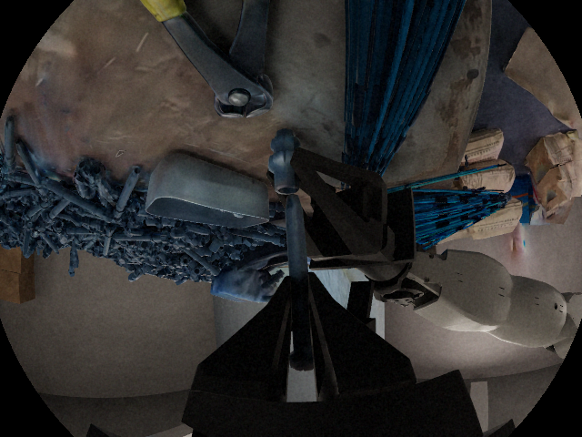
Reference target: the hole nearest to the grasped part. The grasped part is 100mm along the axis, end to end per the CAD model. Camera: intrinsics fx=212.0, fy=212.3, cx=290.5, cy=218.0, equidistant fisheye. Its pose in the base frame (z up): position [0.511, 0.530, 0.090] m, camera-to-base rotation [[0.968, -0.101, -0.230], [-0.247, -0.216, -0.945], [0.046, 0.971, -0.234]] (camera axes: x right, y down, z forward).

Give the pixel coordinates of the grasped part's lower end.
(292,196)
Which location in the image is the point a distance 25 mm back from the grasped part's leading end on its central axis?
(296,238)
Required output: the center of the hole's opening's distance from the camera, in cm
13.0 cm
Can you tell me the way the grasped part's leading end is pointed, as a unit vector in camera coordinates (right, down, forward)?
[-0.07, -0.97, 0.25]
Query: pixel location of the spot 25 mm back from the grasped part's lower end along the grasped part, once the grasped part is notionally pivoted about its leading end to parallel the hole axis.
(294,238)
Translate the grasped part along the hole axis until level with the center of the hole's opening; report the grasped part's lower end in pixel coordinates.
(292,188)
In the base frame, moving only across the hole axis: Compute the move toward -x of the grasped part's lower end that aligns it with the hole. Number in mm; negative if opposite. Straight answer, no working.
+3.8
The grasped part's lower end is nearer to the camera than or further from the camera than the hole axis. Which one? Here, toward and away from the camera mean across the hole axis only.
Nearer
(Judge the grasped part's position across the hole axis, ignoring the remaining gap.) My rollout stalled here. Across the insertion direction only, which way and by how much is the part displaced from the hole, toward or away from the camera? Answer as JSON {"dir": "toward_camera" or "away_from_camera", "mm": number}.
{"dir": "toward_camera", "mm": 2.6}
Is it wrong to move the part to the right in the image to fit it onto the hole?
Yes
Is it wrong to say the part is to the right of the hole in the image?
No
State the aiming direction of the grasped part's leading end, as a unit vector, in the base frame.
[-0.03, -0.01, -1.00]
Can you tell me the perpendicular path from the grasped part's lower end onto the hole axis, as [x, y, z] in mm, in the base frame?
[-3.8, -1.8, 0.0]
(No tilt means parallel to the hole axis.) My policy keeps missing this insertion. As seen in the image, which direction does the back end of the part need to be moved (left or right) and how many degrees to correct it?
Left, 1.6 degrees
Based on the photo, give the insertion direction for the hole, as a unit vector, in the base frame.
[0.00, 0.00, -1.00]
